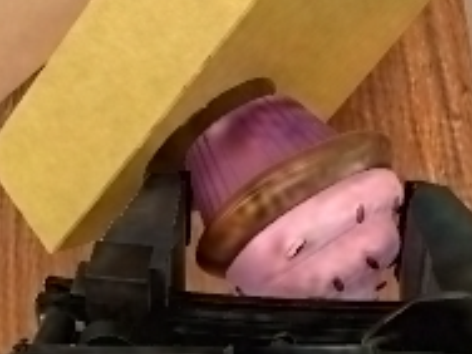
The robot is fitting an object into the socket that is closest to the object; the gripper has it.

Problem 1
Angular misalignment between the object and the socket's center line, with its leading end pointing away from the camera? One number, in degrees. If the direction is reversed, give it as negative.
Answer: 3
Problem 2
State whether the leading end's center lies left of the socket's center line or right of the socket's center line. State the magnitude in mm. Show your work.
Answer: Leading end at (238, 131), socket at (211, 136)
Gap along the axis ≈ 2.3 mm
Pushed straight in, it lands at (232, 124)
Its miss has a component of 24.0 px right
Scale that way ≈ 4.15 px/mm
Offset = 24.0 / 4.15 = 5.8 mm
Answer: 5.8 mm right
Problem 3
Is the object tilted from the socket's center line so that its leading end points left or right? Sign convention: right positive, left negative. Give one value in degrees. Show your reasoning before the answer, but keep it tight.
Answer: Leading end at (238, 131)
30 mm back along its center line: (308, 231)
If it were straight, that would be at (322, 222)
The difference has a component of 17.2 px left
At about 4.35 px/mm, that's 17.2 / 4.35 = 4.0 mm
Its rear end leans asin(4.0 / 30) = 8° that way, so its leading end points right
Answer: 8
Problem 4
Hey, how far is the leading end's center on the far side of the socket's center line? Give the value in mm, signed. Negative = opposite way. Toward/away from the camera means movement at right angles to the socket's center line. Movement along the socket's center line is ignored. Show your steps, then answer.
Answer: Leading end at (238, 131), socket at (211, 136)
Gap along the axis ≈ 2.3 mm
Pushed straight in, it lands at (232, 124)
Its miss has a component of 5.0 px farther from the camera
Scale that way ≈ 1.28 px/mm
Offset = 5.0 / 1.28 = 3.9 mm
Answer: 3.9
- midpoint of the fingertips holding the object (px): (295, 211)
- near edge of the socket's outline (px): (191, 115)
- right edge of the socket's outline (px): (274, 82)
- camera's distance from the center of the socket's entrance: 20.4 cm
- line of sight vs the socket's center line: 72 degrees
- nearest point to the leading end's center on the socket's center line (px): (217, 143)
